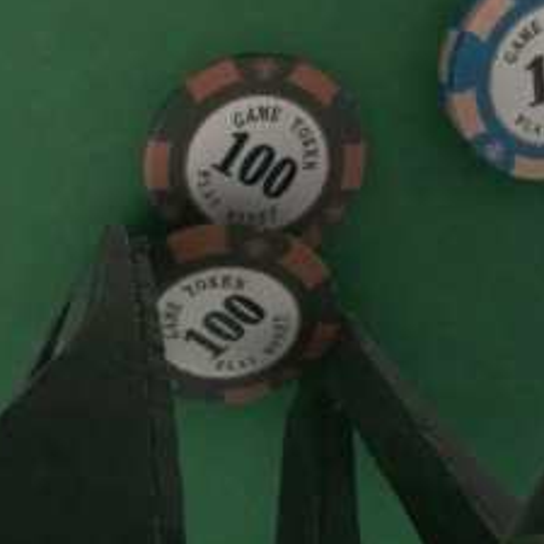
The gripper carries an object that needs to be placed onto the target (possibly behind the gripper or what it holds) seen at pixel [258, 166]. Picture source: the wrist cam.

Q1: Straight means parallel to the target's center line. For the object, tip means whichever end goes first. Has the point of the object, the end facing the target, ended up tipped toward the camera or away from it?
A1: Toward the camera

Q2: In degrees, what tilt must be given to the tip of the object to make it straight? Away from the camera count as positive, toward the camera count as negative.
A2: +11°

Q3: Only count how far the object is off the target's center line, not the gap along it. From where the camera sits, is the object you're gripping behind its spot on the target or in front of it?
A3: Behind

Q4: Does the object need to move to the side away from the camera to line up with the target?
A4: No

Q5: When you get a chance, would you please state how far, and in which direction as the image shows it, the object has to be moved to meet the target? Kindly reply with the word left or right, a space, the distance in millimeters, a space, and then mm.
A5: right 14 mm

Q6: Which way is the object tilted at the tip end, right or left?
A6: Right
